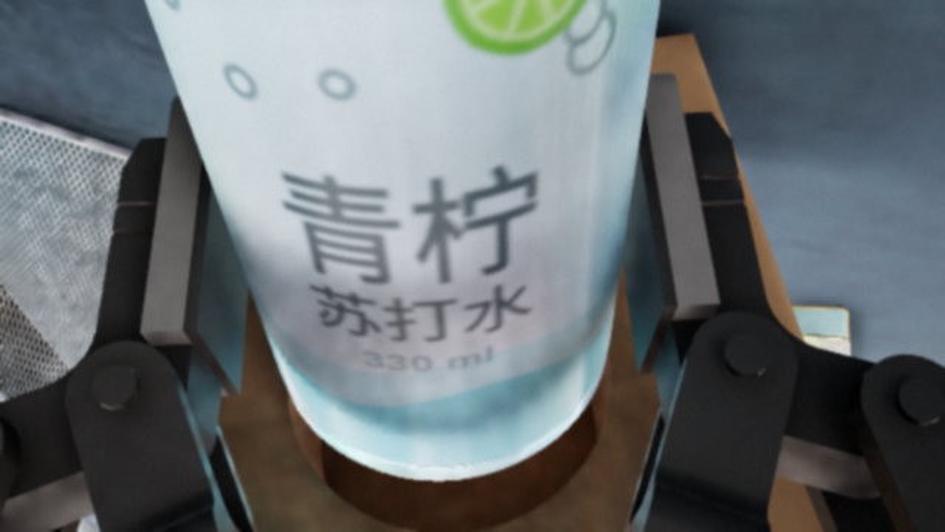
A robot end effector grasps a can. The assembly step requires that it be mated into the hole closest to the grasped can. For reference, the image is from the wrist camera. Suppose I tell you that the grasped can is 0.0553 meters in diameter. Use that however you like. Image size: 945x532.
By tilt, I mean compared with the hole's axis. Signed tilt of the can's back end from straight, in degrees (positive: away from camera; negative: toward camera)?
+8°

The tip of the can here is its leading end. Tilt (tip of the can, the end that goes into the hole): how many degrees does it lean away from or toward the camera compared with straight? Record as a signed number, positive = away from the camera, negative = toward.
-8°

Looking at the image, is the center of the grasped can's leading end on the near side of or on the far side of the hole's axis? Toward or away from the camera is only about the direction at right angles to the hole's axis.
Far side

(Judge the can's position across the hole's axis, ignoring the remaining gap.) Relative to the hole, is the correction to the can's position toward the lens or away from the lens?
Toward the lens

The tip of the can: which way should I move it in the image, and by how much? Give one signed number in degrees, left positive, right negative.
-2°

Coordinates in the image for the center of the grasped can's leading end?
(444, 336)

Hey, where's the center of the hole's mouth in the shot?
(448, 370)

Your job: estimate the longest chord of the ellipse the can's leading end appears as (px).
320 px

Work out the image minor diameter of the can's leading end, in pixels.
266 px

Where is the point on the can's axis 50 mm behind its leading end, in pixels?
(422, 118)

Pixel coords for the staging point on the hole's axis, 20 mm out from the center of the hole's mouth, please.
(440, 318)

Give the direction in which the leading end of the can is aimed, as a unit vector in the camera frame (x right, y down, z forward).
[0.03, 0.62, 0.78]

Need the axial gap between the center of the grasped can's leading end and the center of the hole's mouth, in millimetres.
6 mm

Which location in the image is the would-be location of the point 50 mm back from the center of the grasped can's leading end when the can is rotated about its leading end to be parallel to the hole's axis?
(418, 162)

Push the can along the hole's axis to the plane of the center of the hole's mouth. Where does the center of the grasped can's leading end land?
(446, 351)

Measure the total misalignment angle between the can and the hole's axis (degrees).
8°
